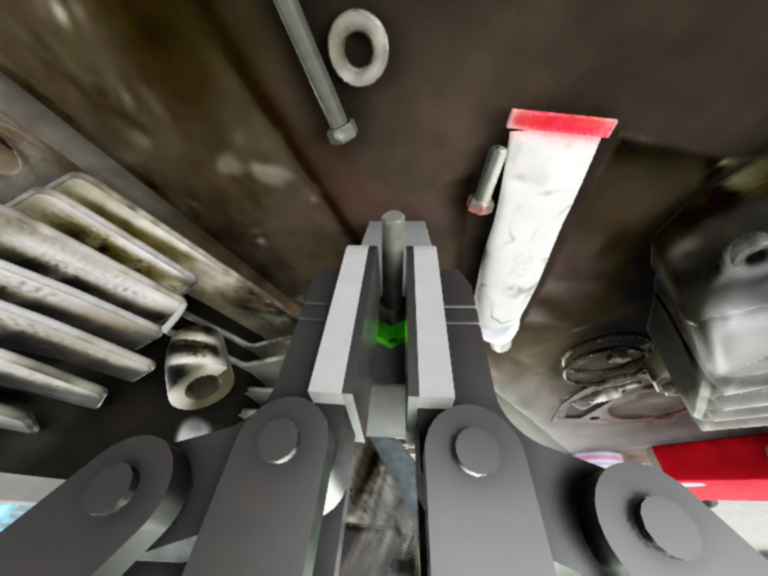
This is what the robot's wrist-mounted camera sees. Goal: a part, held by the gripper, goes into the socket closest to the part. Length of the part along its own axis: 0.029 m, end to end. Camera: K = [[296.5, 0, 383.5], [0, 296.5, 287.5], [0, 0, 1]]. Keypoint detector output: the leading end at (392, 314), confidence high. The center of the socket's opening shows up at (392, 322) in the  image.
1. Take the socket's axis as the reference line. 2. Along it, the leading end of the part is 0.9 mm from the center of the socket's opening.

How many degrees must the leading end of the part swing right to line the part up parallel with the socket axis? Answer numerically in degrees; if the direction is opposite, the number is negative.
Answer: 1
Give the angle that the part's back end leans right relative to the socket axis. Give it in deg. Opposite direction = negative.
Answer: 1
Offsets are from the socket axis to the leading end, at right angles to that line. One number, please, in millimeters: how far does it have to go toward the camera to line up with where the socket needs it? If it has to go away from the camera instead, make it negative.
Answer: +2.0 mm
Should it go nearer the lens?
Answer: Yes
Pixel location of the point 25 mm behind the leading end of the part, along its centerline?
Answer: (391, 236)
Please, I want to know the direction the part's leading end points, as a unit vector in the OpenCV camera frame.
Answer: [0.03, 0.74, 0.67]
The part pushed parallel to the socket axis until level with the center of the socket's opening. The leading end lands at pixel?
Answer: (392, 316)
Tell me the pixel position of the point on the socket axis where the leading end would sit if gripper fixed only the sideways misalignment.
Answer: (392, 320)
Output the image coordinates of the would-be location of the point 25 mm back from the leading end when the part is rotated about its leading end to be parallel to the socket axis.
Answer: (389, 242)
